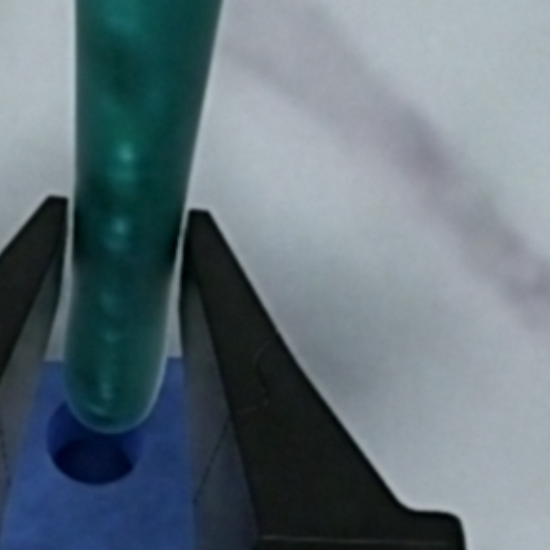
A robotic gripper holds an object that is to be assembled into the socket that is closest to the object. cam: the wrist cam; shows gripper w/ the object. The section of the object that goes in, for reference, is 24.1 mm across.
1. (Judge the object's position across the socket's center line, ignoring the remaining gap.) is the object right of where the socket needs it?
yes
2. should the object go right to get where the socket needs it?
no
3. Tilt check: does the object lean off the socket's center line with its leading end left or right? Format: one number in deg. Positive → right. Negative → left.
1
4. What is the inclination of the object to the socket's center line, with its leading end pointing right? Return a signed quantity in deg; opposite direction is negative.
1
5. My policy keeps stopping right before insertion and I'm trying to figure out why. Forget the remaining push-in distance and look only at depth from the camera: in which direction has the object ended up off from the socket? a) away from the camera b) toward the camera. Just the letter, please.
a
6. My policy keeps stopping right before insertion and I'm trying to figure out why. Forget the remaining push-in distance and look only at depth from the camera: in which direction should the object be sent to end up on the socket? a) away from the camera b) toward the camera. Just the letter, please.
b
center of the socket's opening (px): (95, 437)
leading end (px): (110, 395)
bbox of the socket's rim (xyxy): [45, 392, 144, 484]
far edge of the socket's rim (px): (100, 392)
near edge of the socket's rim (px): (89, 484)
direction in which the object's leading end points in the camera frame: [-0.05, 0.54, 0.84]
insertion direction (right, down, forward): [-0.06, 0.54, 0.84]
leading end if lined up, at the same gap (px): (98, 406)
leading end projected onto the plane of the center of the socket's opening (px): (105, 427)
